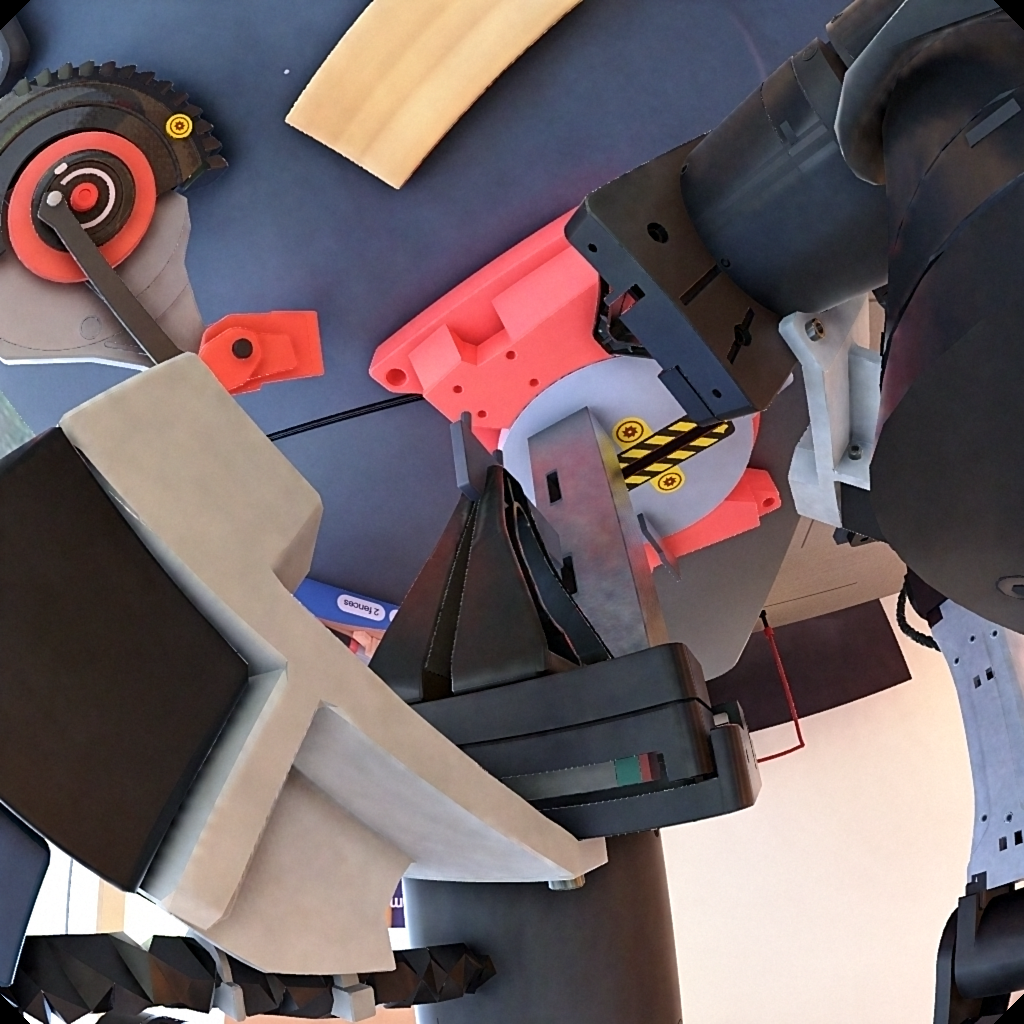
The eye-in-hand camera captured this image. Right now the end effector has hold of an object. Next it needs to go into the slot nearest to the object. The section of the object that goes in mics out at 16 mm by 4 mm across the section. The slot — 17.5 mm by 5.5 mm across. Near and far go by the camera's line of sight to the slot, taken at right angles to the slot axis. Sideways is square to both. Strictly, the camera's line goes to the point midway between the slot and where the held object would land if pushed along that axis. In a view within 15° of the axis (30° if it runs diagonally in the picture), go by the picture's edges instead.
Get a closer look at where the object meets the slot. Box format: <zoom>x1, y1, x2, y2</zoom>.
<zoom>520, 520, 620, 620</zoom>
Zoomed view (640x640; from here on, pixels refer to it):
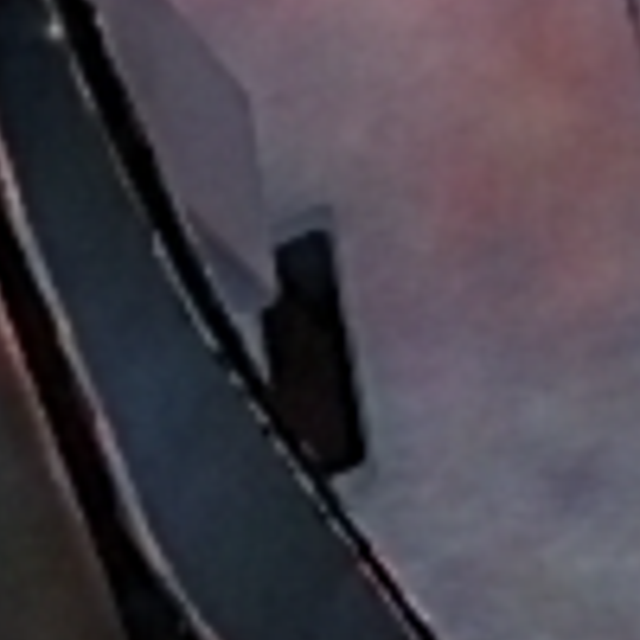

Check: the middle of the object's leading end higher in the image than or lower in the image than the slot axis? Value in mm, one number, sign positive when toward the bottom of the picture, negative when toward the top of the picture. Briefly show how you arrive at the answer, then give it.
Leading end at (237, 209), slot at (307, 357)
Gap along the axis ≈ 11.6 mm
Pushed straight in, it lands at (332, 298)
Its miss has a component of 60.3 px toward the top of the picture
Scale that way ≈ 16.56 px/mm
Offset = 60.3 / 16.56 = 3.6 mm
Final answer: -3.6

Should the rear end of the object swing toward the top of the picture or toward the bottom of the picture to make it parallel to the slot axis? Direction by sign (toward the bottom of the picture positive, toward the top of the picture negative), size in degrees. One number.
3

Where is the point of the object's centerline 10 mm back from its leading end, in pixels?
(161, 125)

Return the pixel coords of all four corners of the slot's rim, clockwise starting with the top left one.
(250, 257), (327, 223), (367, 463), (285, 496)

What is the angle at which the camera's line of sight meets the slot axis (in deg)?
40 deg

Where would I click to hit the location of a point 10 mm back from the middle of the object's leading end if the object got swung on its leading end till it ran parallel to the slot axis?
(148, 125)

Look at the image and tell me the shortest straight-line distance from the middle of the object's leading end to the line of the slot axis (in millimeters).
4.0 mm
